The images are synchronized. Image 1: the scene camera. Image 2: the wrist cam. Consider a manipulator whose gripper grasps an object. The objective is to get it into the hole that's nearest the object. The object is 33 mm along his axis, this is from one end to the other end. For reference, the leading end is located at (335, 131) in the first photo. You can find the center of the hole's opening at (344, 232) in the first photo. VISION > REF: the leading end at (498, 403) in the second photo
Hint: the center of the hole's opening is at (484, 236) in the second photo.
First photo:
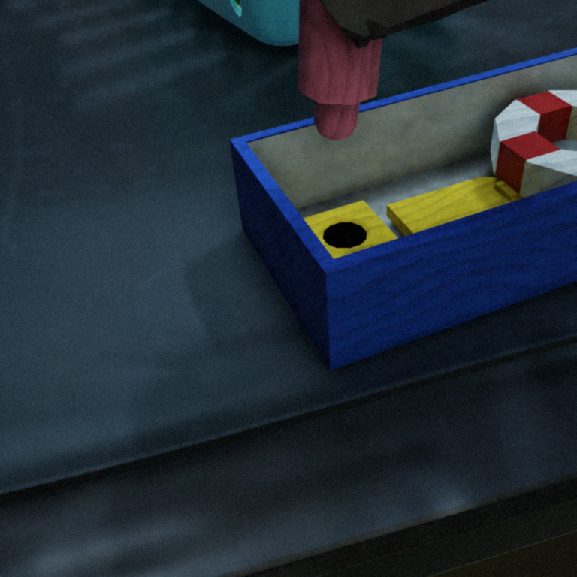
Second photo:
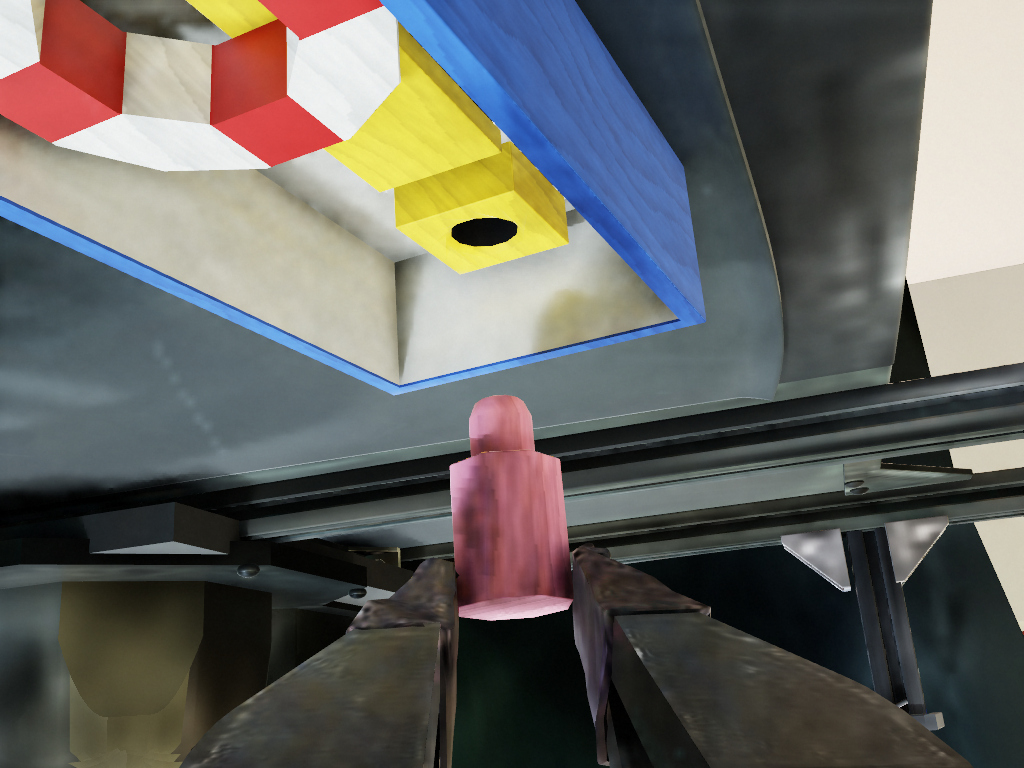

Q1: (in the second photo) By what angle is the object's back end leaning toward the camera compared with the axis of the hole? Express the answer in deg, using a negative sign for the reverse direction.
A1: +4.6

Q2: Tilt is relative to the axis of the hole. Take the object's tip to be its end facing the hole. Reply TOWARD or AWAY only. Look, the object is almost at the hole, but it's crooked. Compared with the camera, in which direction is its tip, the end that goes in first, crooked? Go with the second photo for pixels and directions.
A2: AWAY

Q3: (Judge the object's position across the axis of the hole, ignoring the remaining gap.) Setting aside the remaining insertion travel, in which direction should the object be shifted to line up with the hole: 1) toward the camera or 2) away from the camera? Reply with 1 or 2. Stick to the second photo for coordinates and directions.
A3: 1

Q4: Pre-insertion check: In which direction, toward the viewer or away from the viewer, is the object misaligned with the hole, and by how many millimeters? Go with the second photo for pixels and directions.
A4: Away from the viewer, 1.7 mm

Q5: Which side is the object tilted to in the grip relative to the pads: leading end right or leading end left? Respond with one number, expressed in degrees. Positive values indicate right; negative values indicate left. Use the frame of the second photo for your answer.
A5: -2.6
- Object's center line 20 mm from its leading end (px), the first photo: (340, 47)
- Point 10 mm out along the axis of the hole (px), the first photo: (344, 200)
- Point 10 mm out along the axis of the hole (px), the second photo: (488, 290)
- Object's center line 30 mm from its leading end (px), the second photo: (513, 588)
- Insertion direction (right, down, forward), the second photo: [-0.07, -0.94, 0.32]
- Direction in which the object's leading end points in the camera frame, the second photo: [-0.08, -0.92, 0.39]
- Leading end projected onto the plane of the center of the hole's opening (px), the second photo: (486, 241)
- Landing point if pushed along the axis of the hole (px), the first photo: (338, 233)

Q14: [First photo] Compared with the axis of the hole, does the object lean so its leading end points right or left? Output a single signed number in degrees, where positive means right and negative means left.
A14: -4.6

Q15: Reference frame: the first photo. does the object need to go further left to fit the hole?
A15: no

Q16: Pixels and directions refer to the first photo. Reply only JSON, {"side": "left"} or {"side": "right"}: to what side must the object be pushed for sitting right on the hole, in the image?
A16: {"side": "right"}
